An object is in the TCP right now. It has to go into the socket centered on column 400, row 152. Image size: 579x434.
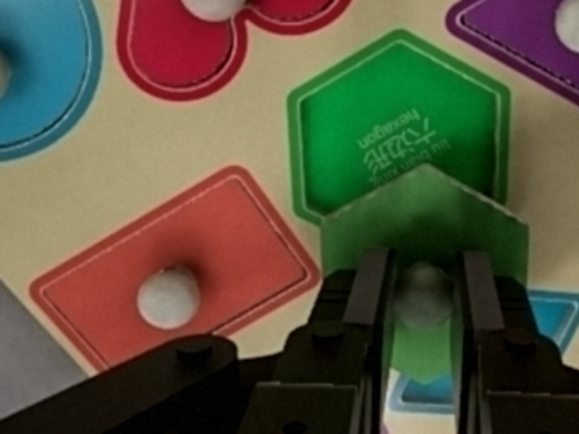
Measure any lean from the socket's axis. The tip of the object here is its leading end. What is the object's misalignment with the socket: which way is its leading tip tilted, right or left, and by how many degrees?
Right, 5.7 degrees
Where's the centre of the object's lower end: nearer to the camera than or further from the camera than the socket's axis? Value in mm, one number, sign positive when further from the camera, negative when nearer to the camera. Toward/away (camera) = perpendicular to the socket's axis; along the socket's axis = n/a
22
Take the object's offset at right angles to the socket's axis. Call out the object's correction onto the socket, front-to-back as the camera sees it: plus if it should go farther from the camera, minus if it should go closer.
-22 mm
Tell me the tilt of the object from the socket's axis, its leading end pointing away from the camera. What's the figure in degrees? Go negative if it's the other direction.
4.7
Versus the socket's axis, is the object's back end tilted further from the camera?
no
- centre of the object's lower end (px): [424, 274]
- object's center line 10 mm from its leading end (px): [423, 295]
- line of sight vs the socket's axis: 20.4°
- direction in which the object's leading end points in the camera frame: [0.01, -0.26, 0.97]
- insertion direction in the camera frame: [-0.10, -0.32, 0.94]
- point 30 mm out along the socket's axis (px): [411, 205]
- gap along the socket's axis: 18 mm
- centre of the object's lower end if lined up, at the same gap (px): [406, 182]
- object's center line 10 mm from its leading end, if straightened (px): [429, 298]
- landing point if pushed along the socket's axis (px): [417, 236]
